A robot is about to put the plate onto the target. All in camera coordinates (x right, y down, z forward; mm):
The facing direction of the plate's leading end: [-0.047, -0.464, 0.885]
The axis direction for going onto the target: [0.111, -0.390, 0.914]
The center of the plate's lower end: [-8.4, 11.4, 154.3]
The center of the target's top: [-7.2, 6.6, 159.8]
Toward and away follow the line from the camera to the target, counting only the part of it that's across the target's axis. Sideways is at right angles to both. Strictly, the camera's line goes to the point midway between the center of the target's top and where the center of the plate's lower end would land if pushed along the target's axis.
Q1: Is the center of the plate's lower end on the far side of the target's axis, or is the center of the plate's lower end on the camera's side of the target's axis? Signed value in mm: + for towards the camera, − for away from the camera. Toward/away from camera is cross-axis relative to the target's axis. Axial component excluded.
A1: -2.2
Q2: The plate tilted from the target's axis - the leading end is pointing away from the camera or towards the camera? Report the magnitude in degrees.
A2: 1 degree towards
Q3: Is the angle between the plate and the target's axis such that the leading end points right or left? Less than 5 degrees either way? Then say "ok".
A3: Left
